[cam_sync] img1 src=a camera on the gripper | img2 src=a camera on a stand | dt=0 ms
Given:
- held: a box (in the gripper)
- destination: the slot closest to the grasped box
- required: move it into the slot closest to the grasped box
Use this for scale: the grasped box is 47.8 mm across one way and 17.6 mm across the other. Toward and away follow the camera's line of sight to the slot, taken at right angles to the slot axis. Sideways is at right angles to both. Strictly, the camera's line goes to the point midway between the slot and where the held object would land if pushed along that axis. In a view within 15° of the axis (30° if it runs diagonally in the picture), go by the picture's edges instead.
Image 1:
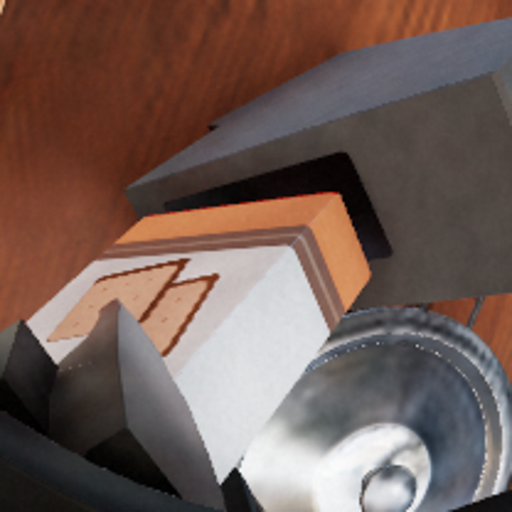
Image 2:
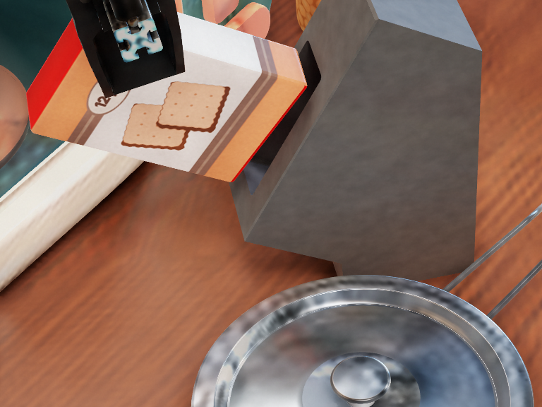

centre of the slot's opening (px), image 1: (266,226)
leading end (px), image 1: (251,241)
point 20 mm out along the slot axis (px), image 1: (202,281)
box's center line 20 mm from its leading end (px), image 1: (192,304)
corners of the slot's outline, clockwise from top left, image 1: (161,203), (346,149), (395,256), (205,285)
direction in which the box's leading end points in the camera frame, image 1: [0.52, -0.57, 0.64]
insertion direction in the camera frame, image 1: [0.58, -0.52, 0.62]
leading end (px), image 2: (265,117)
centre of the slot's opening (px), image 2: (279,118)
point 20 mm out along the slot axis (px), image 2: (224,103)
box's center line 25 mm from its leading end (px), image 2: (198,98)
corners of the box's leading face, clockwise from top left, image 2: (298,47), (310,86), (234,184), (224,145)
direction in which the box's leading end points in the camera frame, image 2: [0.84, 0.21, 0.50]
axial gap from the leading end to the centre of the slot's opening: 4.8 mm
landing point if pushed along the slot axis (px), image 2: (278,120)
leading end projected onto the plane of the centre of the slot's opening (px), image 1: (265,229)
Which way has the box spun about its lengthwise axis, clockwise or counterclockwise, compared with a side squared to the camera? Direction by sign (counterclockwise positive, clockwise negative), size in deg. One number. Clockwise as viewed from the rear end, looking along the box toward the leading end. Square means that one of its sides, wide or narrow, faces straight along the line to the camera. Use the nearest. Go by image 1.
-31.0
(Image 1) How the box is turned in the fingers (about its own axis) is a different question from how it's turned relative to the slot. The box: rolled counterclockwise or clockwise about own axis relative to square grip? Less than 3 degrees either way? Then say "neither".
clockwise
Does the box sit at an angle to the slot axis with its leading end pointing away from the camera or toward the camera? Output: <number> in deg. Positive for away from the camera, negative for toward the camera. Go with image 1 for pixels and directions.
1.5
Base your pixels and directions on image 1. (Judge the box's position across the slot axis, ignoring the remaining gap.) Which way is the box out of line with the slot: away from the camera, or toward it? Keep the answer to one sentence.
It is out of line away from the camera.
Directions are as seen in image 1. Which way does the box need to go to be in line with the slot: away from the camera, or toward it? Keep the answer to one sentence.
It needs to go toward the camera.
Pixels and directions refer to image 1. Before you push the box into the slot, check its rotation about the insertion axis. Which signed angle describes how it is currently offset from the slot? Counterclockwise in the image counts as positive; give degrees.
-6.9°
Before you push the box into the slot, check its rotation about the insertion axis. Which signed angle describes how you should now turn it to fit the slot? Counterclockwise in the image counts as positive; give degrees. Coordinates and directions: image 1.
+6.9°
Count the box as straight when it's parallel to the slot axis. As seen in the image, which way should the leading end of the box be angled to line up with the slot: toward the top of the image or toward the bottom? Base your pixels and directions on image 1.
bottom
